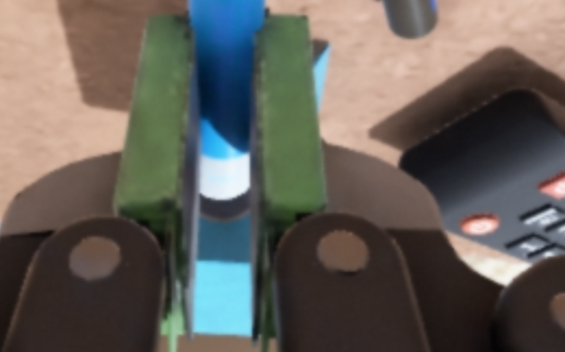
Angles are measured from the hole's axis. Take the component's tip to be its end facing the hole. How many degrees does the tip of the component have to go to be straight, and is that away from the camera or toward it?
14°, away from the camera
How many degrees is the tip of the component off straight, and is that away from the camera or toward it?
14°, toward the camera
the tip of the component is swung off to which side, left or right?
left
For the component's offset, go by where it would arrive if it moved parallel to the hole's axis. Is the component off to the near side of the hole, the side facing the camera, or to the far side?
near
